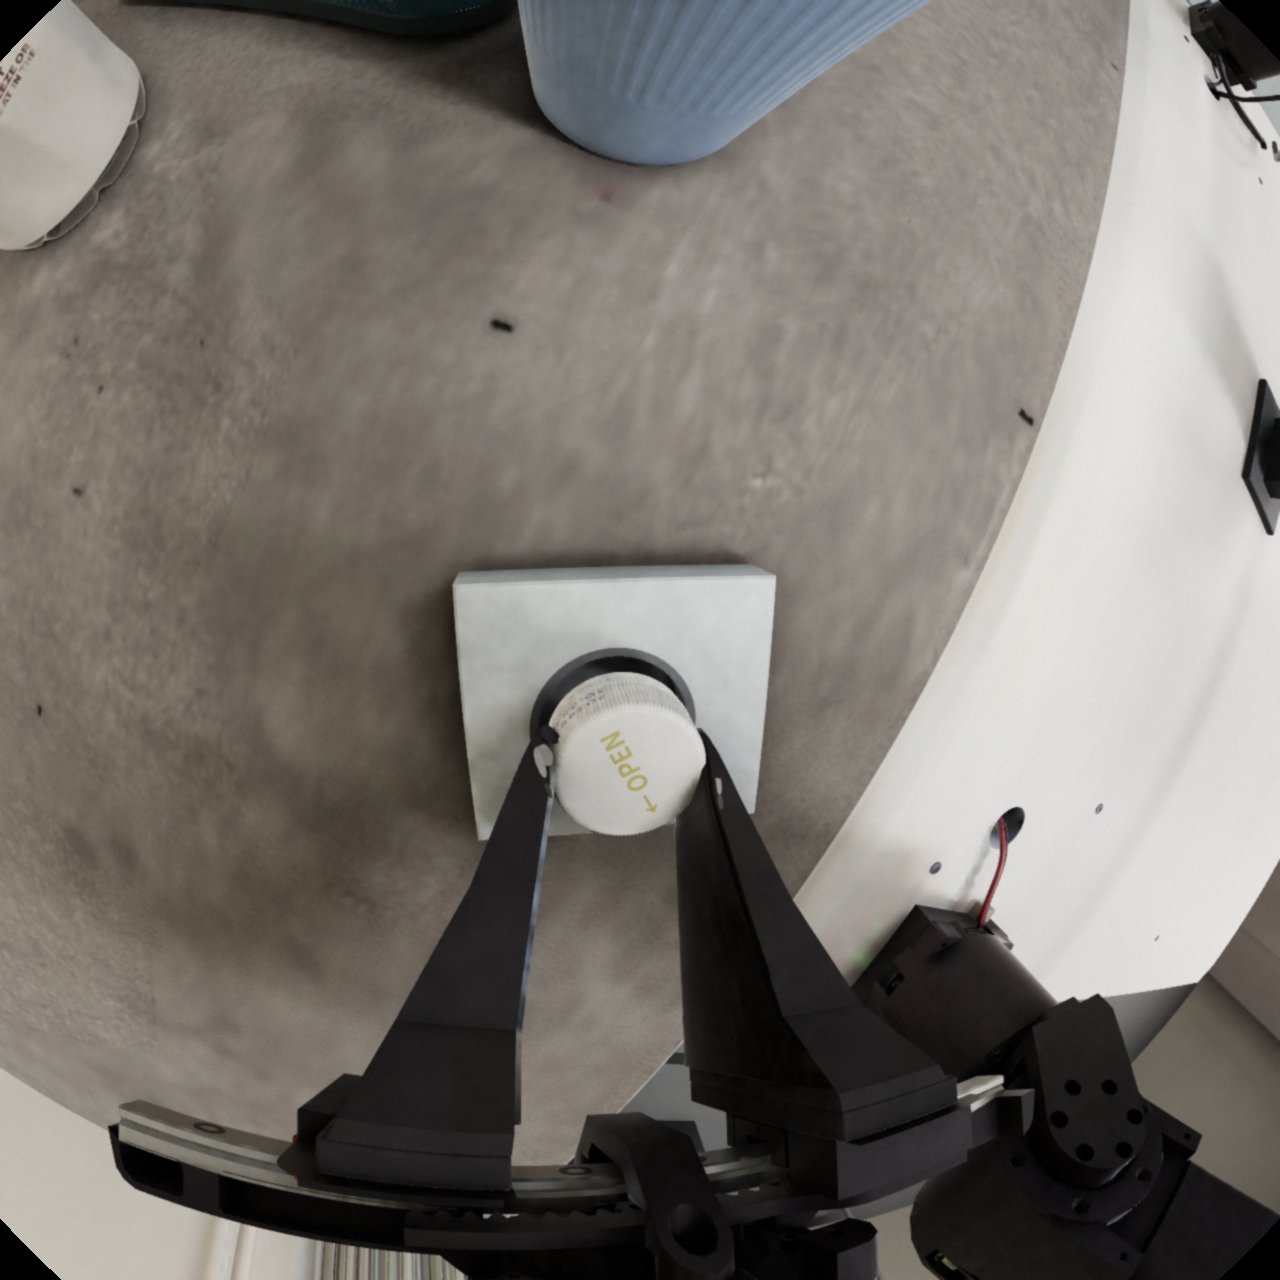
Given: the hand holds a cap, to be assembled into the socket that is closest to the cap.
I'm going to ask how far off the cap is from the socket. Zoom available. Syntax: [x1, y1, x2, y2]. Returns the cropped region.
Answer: [490, 570, 750, 830]
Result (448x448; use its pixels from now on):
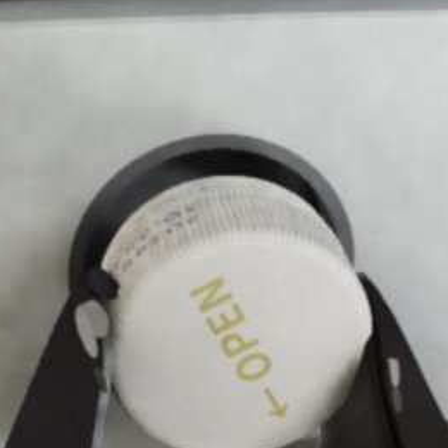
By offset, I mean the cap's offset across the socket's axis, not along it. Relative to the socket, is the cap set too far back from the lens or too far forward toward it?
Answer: Too far forward toward the lens, 3.6 mm.
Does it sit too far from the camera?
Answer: No.
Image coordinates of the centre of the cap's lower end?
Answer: (220, 288)
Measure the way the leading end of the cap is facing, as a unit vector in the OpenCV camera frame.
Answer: [-0.19, -0.33, 0.93]
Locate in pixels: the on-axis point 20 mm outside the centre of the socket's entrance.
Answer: (243, 345)
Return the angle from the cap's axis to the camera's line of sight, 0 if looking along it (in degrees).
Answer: 30°
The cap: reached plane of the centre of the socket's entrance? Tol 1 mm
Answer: No
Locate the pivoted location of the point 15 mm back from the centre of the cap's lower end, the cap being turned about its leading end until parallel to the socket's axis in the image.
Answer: (244, 348)
